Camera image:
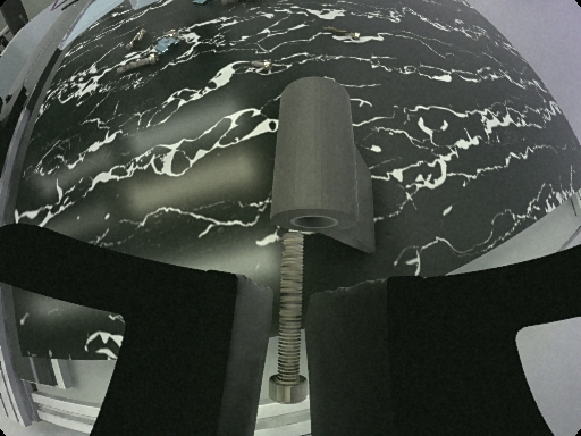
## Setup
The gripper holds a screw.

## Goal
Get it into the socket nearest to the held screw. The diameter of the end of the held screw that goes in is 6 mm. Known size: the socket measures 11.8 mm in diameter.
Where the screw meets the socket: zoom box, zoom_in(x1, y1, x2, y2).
zoom_in(200, 150, 410, 360)
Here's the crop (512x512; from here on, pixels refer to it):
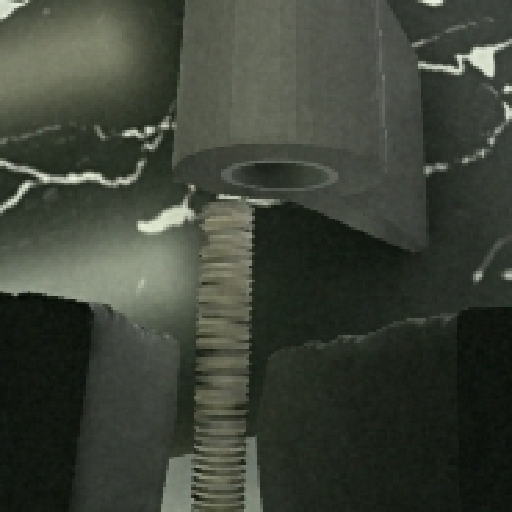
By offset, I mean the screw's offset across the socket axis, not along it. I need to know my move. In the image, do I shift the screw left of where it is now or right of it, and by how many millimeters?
Right of it, 6 mm
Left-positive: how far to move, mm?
-6 mm
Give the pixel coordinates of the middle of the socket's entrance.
(279, 176)
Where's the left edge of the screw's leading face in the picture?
(201, 203)
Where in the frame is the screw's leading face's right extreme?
(253, 204)
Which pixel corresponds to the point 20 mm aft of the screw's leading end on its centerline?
(221, 382)
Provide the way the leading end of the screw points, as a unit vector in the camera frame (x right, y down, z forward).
[0.03, -0.95, 0.31]
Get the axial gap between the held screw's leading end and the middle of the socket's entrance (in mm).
4 mm
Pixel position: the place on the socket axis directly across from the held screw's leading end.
(278, 210)
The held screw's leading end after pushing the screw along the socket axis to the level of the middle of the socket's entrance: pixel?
(229, 169)
